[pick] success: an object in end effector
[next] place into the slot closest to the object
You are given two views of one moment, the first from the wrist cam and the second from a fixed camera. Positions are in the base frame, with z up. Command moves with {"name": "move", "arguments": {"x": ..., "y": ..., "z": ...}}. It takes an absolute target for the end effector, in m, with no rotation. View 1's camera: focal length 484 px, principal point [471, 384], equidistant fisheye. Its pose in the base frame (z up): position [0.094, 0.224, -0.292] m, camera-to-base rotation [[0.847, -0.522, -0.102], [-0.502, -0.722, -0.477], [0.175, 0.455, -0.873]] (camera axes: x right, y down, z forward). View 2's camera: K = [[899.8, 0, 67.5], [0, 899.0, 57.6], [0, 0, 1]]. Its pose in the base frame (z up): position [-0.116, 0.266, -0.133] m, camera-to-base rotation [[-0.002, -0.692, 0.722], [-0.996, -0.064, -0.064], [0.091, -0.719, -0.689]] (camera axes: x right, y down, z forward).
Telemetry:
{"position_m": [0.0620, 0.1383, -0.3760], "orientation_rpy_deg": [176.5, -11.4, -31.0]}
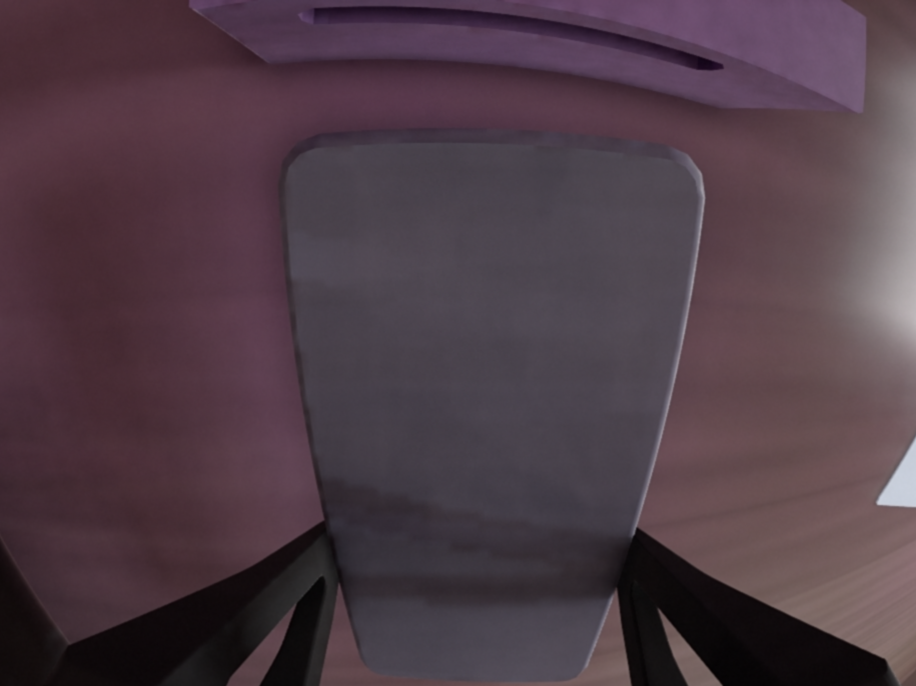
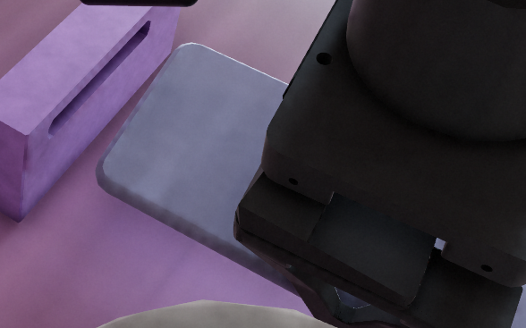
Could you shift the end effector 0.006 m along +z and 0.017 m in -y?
{"name": "move", "arguments": {"x": 0.0620, "y": 0.1213, "z": -0.3700}}
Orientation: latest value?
[176.5, -11.4, -31.0]
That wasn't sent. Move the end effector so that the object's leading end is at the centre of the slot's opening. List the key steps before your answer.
Now at [0.0620, 0.1383, -0.3760]
Move by [0.0148, 0.0125, -0.0004]
x: 0.0620 + 0.0148 = 0.0768
y: 0.1383 + 0.0125 = 0.1508
z: -0.3760 - 0.0004 = -0.3764
Final answer: {"name": "move", "arguments": {"x": 0.0768, "y": 0.1508, "z": -0.3764}}
